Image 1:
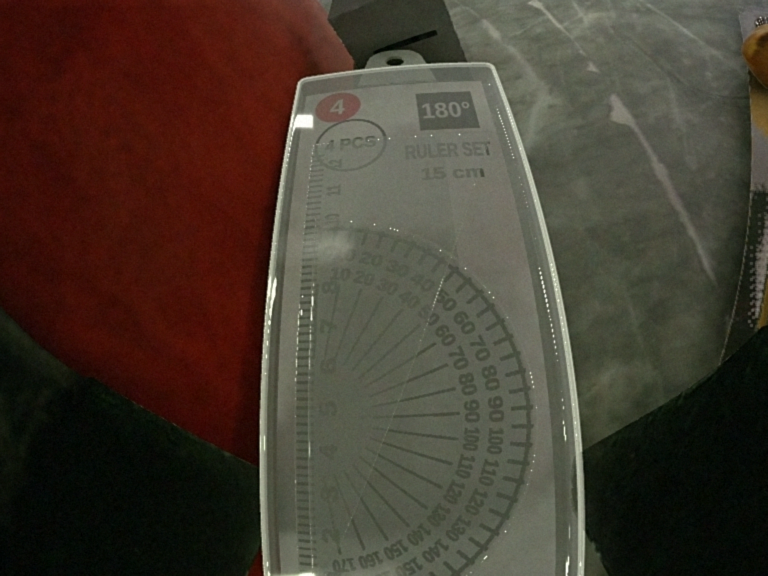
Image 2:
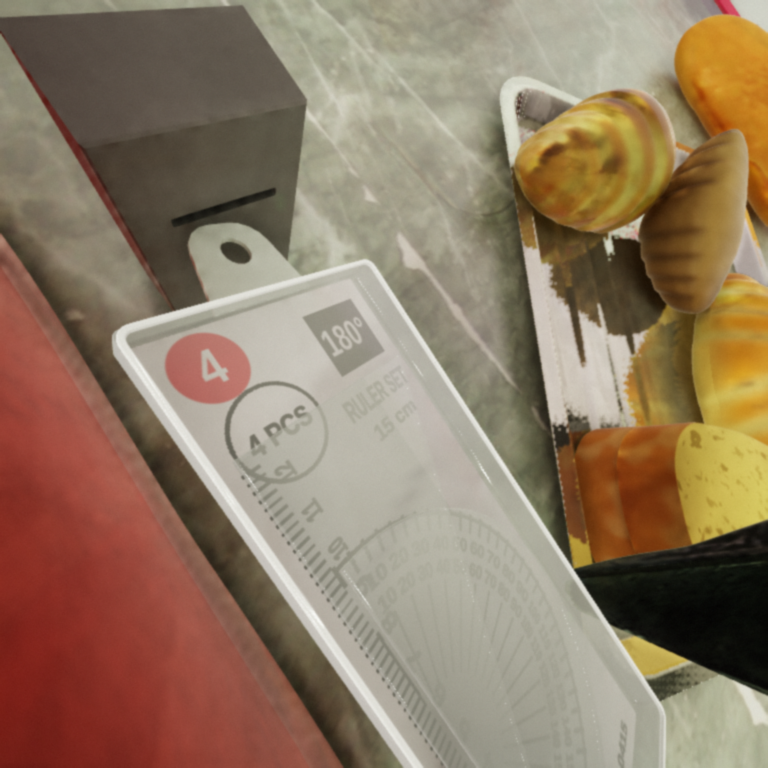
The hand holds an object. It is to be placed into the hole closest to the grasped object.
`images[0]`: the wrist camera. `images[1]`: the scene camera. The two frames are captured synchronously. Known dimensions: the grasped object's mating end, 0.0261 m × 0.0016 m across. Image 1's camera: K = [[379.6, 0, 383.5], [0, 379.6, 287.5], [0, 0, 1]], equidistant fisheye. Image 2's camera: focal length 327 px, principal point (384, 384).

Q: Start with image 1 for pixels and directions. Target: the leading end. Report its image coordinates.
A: (394, 51)

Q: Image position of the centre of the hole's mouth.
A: (404, 42)

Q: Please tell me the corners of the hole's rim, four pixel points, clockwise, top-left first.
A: (371, 51), (435, 29), (438, 34), (374, 56)

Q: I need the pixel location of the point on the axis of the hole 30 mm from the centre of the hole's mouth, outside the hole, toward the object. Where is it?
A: (408, 83)

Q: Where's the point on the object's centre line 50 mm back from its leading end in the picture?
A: (400, 136)

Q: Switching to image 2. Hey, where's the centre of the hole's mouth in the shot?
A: (227, 206)

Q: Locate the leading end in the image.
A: (217, 225)

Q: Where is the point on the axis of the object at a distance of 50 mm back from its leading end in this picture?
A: (329, 393)

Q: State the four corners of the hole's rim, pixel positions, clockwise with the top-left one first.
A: (170, 219), (275, 187), (275, 195), (173, 227)

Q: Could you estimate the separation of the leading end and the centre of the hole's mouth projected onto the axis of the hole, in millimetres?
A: 3.5 mm

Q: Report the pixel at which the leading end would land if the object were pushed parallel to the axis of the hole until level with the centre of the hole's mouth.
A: (209, 213)

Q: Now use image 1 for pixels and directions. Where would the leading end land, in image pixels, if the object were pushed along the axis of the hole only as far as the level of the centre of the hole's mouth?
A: (394, 47)

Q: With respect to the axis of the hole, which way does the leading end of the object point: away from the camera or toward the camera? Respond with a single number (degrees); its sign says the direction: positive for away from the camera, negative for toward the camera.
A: -2

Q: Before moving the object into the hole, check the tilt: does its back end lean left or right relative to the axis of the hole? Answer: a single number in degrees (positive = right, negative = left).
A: 0

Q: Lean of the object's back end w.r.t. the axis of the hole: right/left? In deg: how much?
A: 0 degrees

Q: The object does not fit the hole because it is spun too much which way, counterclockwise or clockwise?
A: clockwise

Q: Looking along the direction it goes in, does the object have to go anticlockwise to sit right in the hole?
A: Yes

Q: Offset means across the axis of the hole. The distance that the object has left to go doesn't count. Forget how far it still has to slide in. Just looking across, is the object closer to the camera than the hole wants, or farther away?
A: farther away

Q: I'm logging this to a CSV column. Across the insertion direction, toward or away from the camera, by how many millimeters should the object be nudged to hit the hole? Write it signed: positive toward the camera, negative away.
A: 2.0

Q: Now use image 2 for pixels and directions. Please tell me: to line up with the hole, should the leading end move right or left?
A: Right
